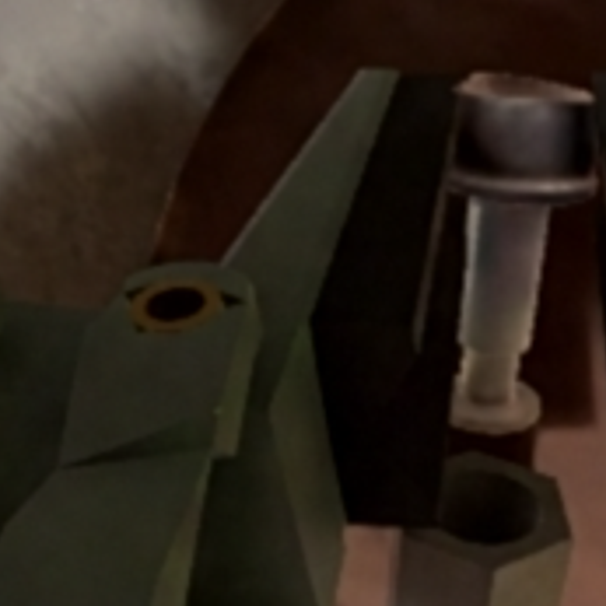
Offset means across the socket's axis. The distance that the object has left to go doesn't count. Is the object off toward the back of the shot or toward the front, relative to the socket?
Toward the back
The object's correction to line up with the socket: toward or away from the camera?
Toward
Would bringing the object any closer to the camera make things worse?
No
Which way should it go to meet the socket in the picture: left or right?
Right
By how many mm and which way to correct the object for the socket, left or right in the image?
1.5 mm right
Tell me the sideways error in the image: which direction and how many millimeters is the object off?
Left, 1.5 mm
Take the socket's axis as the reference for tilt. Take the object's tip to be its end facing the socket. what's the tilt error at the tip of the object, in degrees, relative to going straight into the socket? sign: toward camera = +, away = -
+6.1°
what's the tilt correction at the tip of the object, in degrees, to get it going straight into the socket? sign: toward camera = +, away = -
-6.1°
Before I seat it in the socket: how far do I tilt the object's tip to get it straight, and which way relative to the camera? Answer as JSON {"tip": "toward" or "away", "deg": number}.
{"tip": "away", "deg": 6.1}
